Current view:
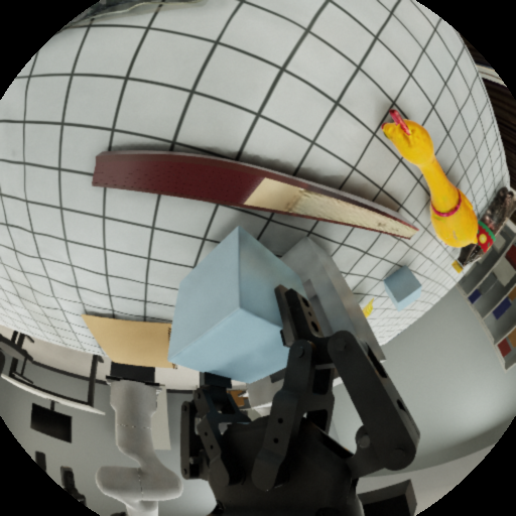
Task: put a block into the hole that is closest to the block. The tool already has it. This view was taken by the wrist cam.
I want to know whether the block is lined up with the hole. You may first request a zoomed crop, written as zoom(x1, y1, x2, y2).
zoom(110, 160, 390, 440)
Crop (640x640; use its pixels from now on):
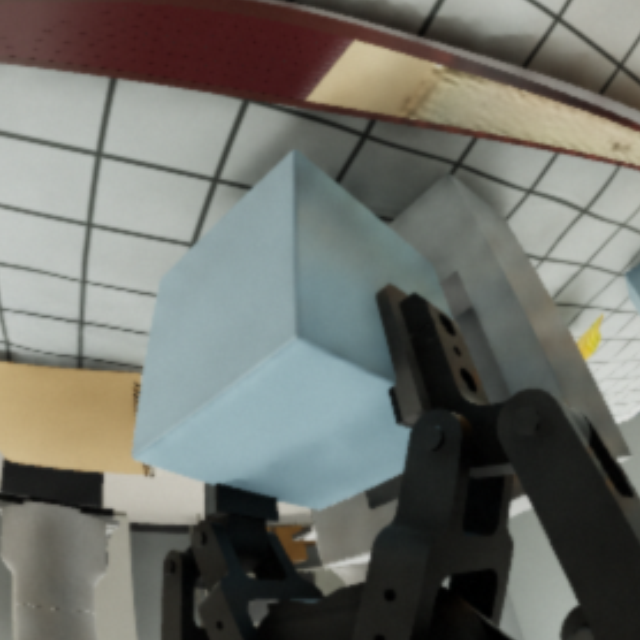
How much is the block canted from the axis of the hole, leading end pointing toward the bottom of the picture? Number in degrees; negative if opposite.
9
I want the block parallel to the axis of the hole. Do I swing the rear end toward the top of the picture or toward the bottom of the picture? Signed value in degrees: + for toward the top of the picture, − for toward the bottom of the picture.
-9
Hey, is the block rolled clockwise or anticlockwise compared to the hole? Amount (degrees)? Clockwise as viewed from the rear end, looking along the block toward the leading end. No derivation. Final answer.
anticlockwise, 2°
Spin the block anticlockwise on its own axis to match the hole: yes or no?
no
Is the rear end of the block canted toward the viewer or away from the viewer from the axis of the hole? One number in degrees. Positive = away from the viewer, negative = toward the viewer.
1
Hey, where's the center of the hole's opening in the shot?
[415, 393]
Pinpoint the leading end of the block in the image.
[379, 387]
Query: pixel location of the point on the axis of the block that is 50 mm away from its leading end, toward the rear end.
[266, 331]
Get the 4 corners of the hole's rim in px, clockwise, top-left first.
[335, 360], [456, 269], [528, 435], [369, 510]
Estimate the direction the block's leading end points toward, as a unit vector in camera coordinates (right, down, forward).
[0.69, 0.52, 0.50]
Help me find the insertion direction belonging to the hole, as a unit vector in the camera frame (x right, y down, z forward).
[0.73, 0.39, 0.57]
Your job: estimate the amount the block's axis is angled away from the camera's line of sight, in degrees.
45°
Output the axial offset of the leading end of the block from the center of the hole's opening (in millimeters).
19.6 mm
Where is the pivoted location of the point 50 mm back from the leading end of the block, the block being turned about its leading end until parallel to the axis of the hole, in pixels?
[260, 356]
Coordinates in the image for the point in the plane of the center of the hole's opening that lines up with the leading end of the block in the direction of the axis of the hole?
[414, 395]
